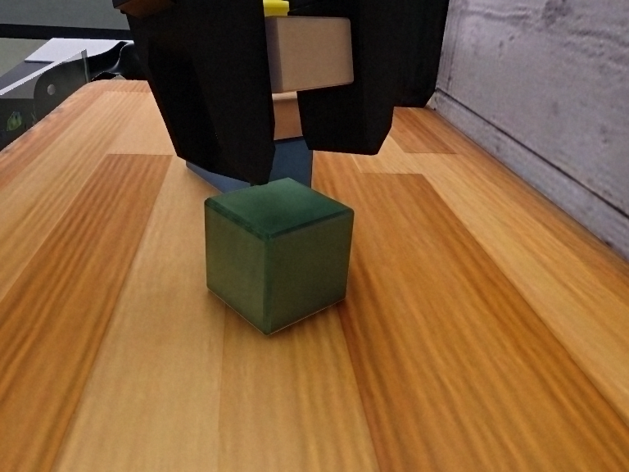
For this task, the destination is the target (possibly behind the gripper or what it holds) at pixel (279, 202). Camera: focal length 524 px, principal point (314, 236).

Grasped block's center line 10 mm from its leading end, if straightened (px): (278, 45)

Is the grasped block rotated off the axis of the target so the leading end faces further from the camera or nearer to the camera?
Nearer
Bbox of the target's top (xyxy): [201, 175, 357, 238]
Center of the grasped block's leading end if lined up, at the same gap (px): (283, 87)

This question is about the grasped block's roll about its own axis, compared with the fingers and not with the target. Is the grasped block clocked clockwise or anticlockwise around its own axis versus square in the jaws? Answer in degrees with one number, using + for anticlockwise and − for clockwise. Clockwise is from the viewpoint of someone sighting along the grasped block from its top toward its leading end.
9.1
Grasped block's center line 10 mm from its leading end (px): (273, 45)

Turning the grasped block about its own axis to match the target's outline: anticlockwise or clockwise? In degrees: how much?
Clockwise, 10.9 degrees

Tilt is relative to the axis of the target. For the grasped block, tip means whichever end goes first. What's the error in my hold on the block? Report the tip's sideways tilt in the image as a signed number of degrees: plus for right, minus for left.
7.2°

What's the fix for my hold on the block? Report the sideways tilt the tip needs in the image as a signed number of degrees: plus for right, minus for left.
-7.2°
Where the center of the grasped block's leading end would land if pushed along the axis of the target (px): (274, 206)
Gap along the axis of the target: 30.5 mm
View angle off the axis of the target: 66.1 degrees

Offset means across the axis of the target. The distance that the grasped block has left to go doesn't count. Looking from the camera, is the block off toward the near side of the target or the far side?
Near side

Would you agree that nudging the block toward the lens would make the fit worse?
Yes
